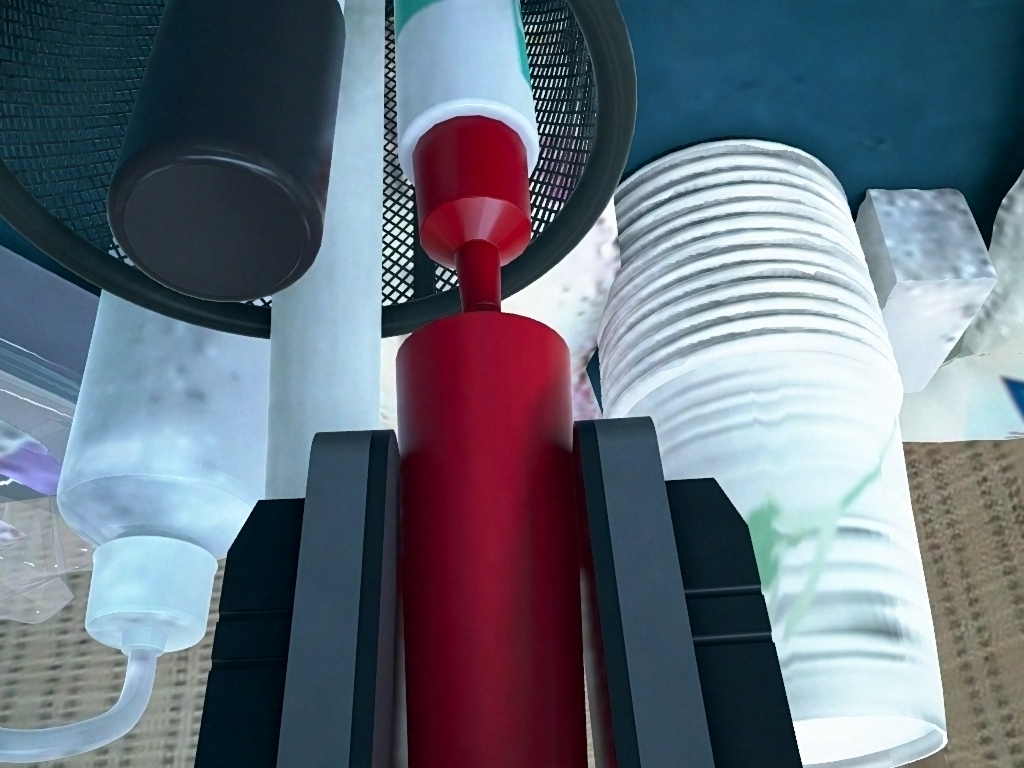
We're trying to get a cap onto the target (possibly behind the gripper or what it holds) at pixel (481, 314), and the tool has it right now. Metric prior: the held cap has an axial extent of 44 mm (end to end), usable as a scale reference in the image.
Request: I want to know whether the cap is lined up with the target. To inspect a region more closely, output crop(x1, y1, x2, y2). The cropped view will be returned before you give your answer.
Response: crop(210, 240, 680, 710)
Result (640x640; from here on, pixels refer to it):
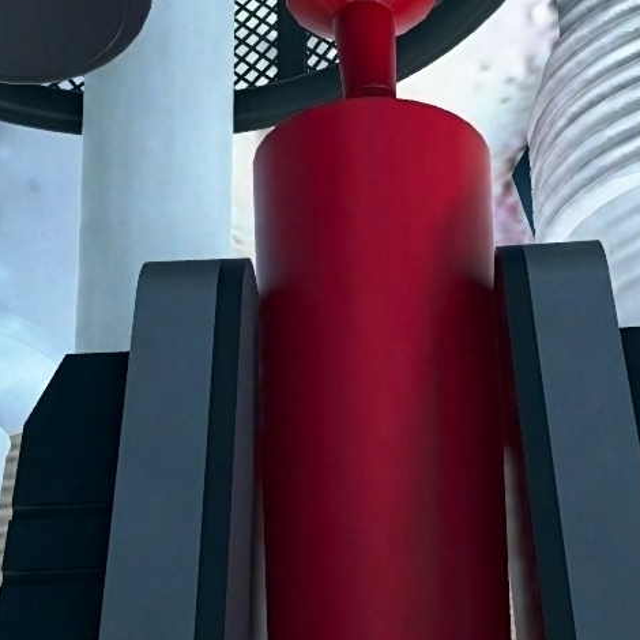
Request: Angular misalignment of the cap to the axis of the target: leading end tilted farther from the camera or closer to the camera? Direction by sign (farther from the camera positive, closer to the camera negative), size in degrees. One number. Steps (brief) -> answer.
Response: Leading end at (372, 164)
30 mm back along its center line: (386, 563)
If it were straight, that would be at (385, 556)
The difference has a component of 7.3 px farther from the camera
At about 5.59 px/mm, that's 7.3 / 5.59 = 1.3 mm
Its tail end leans asin(1.3 / 30) = 2° that way, so its leading end points closer to the camera
Answer: -2
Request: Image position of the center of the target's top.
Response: (370, 102)
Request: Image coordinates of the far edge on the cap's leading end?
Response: (374, 224)
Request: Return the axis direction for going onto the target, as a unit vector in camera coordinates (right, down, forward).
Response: [-0.04, -0.83, 0.56]
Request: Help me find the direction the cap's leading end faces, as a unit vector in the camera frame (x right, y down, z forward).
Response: [-0.04, -0.85, 0.52]
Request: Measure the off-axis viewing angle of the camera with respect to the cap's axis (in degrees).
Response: 57
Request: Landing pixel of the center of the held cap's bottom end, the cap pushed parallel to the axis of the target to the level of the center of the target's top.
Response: (369, 103)
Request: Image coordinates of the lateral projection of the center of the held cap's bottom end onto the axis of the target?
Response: (372, 162)
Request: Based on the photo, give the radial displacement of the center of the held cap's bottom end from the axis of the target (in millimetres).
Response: 0.1
